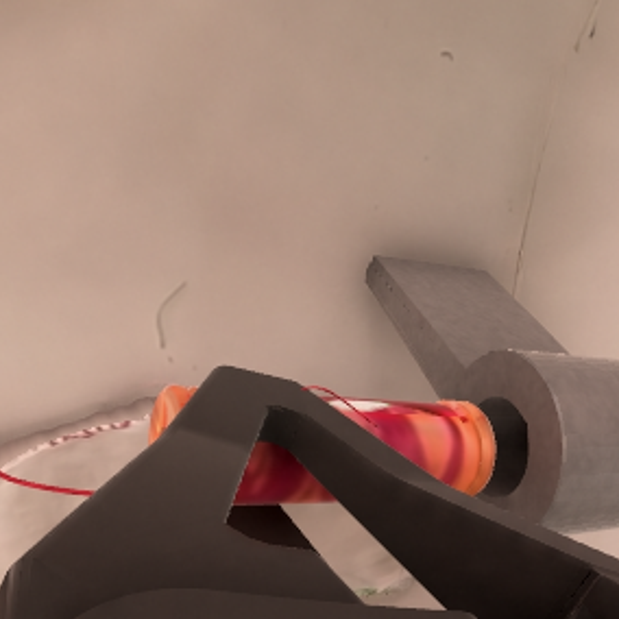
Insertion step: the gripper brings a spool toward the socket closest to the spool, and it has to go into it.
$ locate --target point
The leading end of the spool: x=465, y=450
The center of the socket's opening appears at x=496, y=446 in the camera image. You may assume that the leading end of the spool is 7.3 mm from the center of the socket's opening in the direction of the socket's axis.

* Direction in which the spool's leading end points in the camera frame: [0.82, 0.02, 0.57]
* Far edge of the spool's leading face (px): x=435, y=451
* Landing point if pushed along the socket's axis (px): x=495, y=449
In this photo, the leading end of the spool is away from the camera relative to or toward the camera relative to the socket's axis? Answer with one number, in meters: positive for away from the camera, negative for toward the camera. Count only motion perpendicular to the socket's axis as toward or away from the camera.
0.0004
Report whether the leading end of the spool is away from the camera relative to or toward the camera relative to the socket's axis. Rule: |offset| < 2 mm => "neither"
neither
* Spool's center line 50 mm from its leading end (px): x=220, y=448
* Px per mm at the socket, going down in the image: 5.0
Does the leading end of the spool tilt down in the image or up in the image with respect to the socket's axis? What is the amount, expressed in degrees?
Down, 2°
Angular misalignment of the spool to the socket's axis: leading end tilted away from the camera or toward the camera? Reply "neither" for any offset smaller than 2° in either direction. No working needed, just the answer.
Away
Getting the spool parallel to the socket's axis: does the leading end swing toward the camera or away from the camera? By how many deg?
Toward, 5°
